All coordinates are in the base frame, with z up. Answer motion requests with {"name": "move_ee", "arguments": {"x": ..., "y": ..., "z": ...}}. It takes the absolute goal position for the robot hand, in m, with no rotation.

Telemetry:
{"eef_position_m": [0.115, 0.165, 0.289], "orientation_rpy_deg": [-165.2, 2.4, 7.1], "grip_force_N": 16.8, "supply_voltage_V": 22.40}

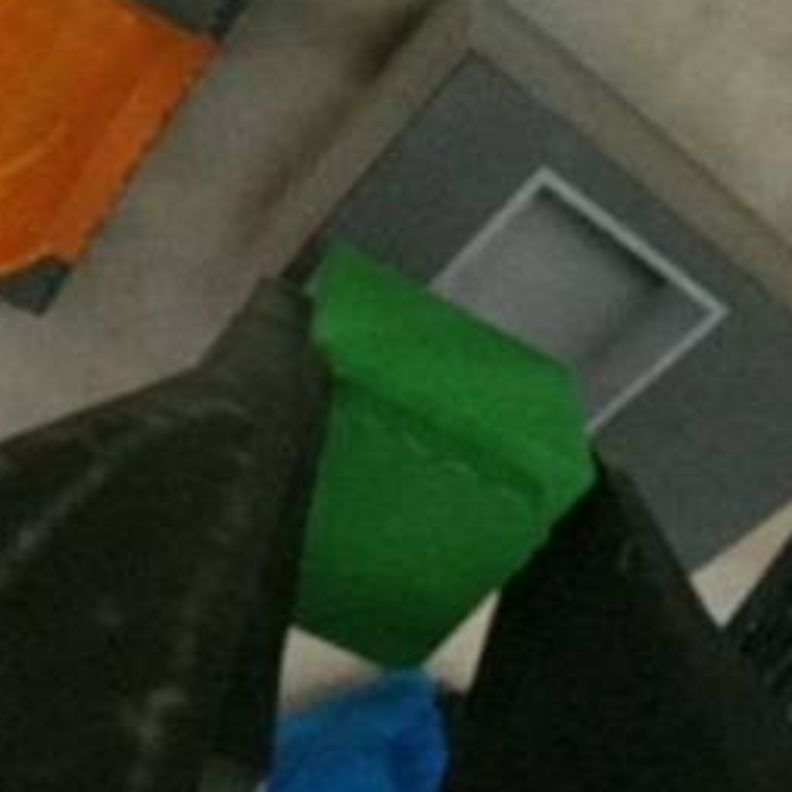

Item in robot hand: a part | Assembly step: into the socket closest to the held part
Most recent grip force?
16.8 N
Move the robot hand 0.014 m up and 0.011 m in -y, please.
{"name": "move_ee", "arguments": {"x": 0.115, "y": 0.154, "z": 0.303}}
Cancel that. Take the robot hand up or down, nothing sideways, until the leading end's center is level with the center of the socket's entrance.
{"name": "move_ee", "arguments": {"x": 0.115, "y": 0.165, "z": 0.267}}
